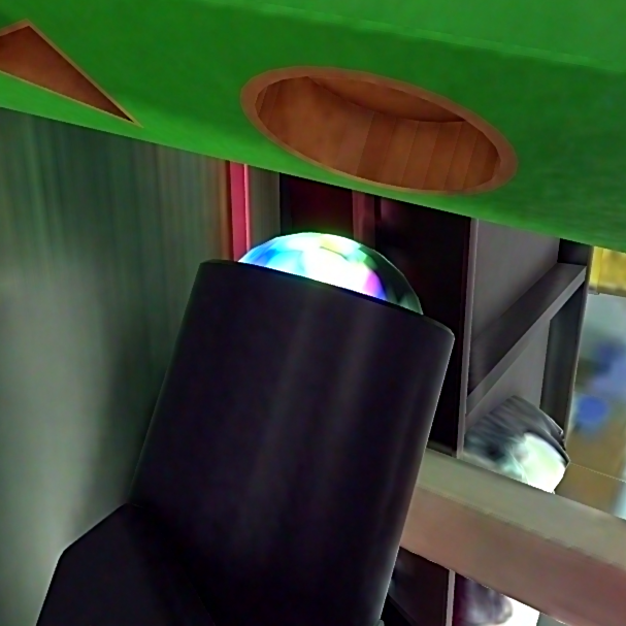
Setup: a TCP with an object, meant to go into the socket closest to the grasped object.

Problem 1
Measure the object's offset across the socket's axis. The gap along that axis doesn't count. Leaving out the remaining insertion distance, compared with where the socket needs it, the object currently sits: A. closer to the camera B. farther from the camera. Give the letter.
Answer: A
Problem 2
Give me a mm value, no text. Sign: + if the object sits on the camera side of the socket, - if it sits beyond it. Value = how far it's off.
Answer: 5.7
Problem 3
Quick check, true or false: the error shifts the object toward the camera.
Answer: True
